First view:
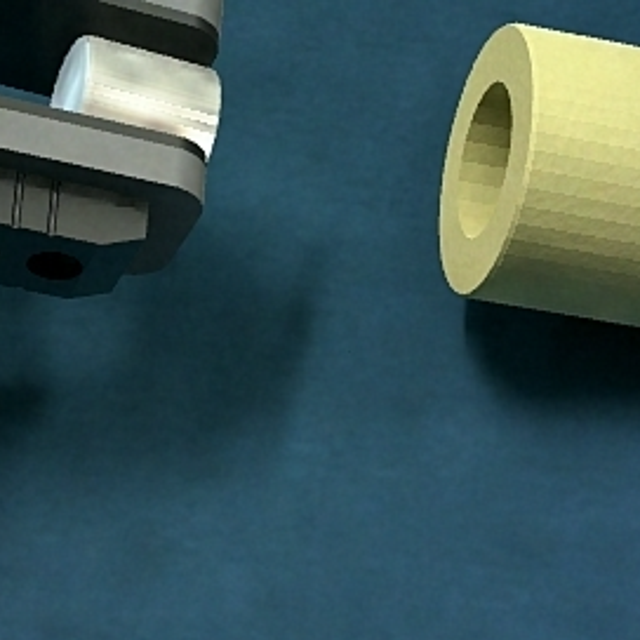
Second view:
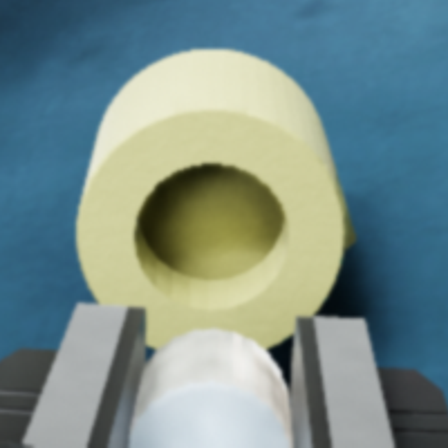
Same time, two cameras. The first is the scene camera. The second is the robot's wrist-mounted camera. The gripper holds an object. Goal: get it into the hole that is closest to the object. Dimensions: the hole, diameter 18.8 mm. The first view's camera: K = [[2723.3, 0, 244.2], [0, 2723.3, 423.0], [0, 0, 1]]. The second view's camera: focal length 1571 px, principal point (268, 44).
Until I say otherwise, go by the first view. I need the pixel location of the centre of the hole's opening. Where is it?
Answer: (484, 159)
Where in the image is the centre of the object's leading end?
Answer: (196, 134)
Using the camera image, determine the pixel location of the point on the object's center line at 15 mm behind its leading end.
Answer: (77, 102)
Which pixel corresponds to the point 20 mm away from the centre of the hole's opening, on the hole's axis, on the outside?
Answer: (323, 130)
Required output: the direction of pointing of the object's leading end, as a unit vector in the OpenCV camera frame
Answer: [0.92, 0.21, 0.32]
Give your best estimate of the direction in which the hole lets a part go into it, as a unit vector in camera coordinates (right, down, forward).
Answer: [0.96, 0.15, 0.22]
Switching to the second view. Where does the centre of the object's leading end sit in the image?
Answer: (210, 403)
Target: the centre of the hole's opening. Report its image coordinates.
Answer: (211, 237)
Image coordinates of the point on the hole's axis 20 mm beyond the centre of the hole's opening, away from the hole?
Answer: (211, 300)
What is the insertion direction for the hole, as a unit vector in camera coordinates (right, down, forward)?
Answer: [-0.03, -0.23, 0.97]
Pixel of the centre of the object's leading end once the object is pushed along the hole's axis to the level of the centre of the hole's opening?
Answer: (211, 279)
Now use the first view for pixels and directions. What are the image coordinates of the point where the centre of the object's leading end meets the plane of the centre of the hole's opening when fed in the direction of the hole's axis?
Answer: (468, 183)
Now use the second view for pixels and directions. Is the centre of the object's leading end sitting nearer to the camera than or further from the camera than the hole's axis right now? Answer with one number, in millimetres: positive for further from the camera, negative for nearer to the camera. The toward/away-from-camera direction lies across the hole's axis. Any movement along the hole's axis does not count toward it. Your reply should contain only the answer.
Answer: 5.4
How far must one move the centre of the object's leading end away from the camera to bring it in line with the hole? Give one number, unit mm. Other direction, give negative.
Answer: -5.4
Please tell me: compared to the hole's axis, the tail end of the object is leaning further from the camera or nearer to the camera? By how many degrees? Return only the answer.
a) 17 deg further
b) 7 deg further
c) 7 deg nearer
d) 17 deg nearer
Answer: c
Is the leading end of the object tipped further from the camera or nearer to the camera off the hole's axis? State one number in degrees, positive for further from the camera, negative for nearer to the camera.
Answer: 7
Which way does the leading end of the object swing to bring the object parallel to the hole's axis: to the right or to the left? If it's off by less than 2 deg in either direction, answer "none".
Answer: none
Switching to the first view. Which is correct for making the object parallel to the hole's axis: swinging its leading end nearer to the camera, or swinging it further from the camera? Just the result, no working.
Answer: Nearer
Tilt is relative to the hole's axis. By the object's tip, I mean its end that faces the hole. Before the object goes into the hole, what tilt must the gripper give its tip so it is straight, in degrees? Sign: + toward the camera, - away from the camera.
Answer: +5°
